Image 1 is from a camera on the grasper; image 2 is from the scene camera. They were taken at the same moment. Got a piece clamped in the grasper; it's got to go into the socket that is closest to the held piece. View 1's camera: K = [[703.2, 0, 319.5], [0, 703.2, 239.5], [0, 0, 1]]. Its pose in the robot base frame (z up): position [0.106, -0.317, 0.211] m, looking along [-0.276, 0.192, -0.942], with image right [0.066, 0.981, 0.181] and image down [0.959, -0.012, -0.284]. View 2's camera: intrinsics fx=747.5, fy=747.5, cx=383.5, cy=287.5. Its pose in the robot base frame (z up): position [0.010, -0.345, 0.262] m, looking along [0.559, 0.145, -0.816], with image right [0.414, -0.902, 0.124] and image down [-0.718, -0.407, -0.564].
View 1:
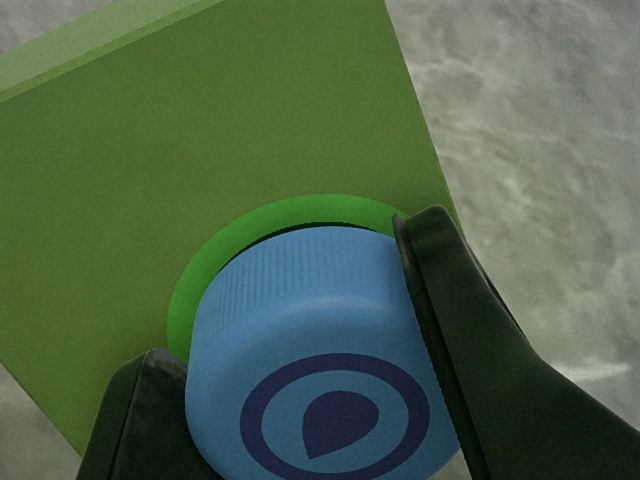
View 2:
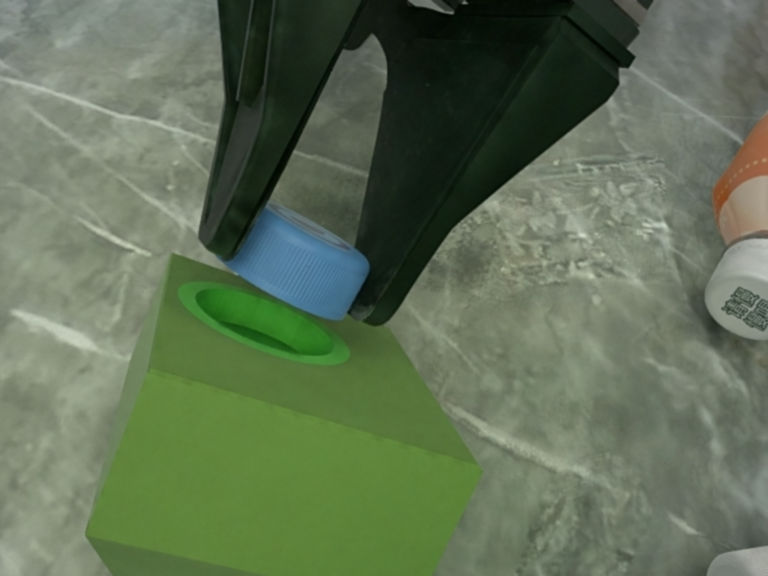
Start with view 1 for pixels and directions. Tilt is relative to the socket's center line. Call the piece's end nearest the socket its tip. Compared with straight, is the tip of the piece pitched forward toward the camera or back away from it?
The tip is pitched forward toward the camera.

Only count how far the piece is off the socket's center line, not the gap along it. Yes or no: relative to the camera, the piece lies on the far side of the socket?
No

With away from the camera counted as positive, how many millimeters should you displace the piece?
6.4 mm
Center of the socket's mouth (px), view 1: (317, 327)
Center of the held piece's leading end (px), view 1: (327, 338)
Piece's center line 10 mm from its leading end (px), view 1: (332, 397)
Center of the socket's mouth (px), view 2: (266, 320)
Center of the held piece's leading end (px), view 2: (278, 281)
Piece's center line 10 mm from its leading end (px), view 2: (300, 242)
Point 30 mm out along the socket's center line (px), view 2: (315, 202)
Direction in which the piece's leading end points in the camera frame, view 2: [-0.50, 0.86, 0.12]
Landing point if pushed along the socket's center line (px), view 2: (260, 327)
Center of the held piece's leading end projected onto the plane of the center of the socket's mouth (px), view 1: (313, 290)

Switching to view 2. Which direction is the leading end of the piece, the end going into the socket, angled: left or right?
left

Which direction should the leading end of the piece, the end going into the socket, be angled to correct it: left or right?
right

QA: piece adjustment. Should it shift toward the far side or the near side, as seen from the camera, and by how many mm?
Far side, 6.4 mm

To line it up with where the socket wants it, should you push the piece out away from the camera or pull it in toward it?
Push out
